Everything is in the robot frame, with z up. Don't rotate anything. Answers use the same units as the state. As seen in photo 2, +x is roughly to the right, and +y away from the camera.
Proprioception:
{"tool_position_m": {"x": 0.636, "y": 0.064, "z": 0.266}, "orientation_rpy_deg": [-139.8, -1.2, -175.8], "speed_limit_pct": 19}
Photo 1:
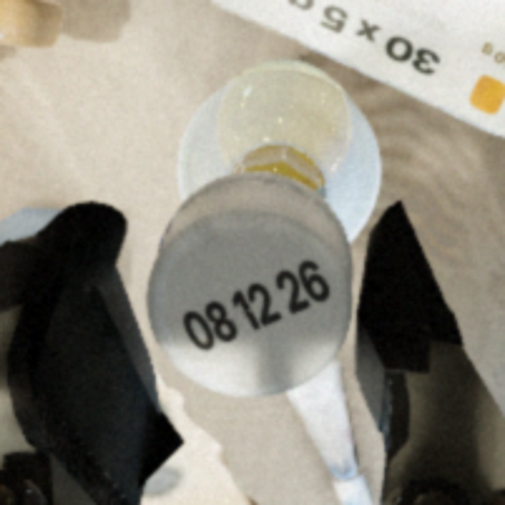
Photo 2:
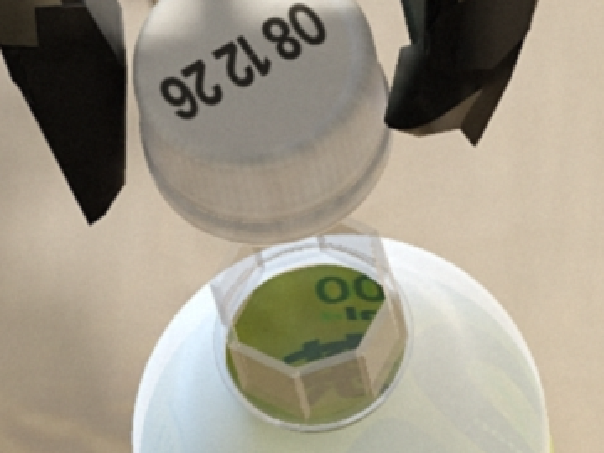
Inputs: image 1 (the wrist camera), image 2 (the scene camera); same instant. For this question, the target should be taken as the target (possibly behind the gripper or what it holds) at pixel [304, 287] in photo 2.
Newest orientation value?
[-139.8, -1.2, -175.8]
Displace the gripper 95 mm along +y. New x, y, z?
{"x": 0.636, "y": 0.159, "z": 0.266}
